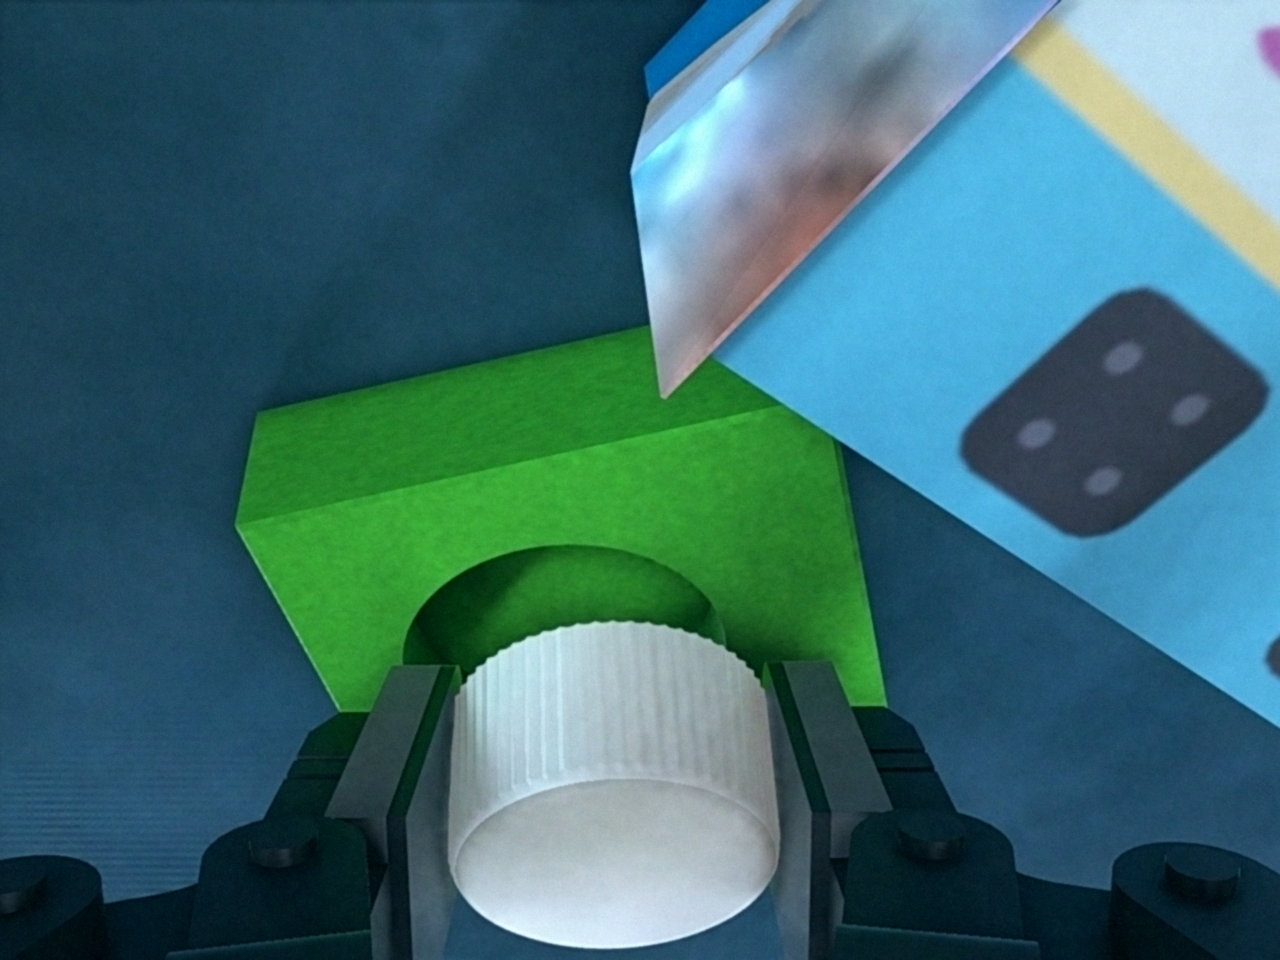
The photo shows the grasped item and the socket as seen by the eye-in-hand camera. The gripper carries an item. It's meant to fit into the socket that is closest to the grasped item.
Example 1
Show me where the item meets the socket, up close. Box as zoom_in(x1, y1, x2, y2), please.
zoom_in(190, 240, 910, 960)
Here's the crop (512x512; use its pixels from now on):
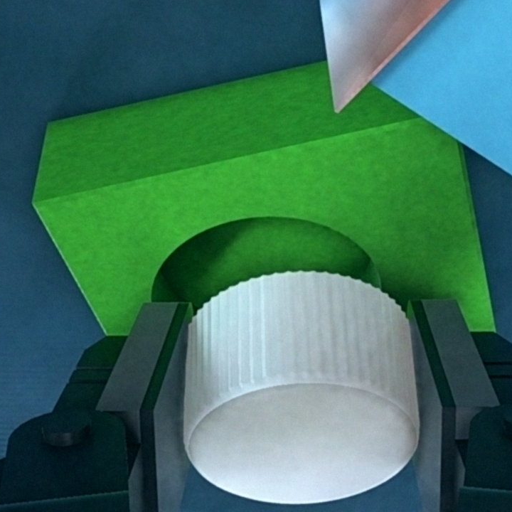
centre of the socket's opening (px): (267, 300)
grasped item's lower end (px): (298, 341)
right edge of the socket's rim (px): (381, 293)
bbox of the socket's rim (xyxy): [151, 216, 380, 372]
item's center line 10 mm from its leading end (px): (301, 401)
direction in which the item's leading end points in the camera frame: [-0.05, -0.71, 0.71]
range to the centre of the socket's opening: 15.8 cm
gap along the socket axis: 6.5 mm
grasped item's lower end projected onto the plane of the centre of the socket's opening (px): (296, 308)
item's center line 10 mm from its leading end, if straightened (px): (302, 398)
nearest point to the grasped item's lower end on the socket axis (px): (268, 333)
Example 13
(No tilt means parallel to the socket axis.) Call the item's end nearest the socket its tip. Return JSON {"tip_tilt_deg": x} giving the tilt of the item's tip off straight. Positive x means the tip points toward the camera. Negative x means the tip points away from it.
{"tip_tilt_deg": 4}
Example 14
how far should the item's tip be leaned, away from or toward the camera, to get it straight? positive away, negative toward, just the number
+4°
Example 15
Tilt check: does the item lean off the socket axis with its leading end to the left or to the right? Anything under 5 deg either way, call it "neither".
neither
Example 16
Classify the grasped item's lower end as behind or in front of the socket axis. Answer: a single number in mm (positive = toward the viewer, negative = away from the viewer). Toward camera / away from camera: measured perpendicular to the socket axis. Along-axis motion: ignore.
-2.2
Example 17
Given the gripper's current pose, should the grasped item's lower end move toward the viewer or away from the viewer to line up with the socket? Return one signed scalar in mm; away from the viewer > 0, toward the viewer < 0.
-2.2
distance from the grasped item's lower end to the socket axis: 4.8 mm
